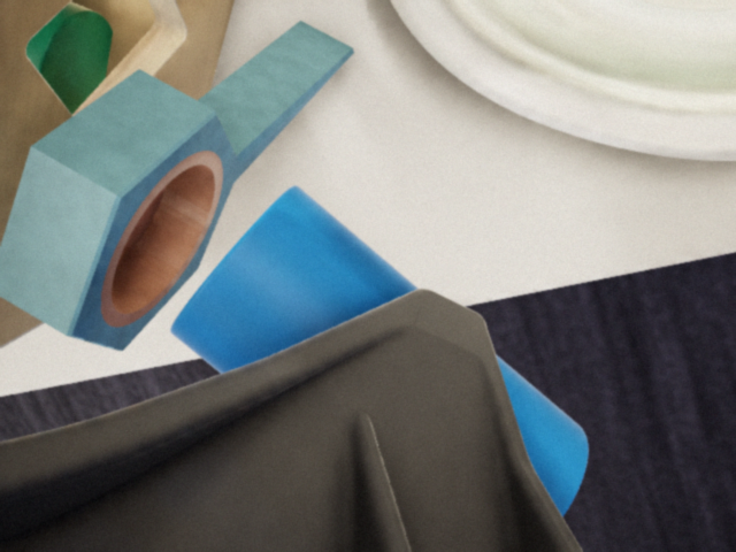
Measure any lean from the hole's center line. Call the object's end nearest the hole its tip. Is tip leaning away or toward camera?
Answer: toward
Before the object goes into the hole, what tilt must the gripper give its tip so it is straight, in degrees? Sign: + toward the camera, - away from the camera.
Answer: -11.7°
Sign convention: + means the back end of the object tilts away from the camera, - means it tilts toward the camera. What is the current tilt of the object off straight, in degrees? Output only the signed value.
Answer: +11.7
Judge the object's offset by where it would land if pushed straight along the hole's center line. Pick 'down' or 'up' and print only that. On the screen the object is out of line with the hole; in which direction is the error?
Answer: up
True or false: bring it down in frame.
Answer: True
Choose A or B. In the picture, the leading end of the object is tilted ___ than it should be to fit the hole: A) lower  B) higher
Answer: B
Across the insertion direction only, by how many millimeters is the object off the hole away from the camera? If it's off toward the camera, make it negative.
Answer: -20.8 mm
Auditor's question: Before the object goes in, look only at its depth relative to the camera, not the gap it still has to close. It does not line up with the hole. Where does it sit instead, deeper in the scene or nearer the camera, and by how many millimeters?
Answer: Nearer the camera, 20.8 mm
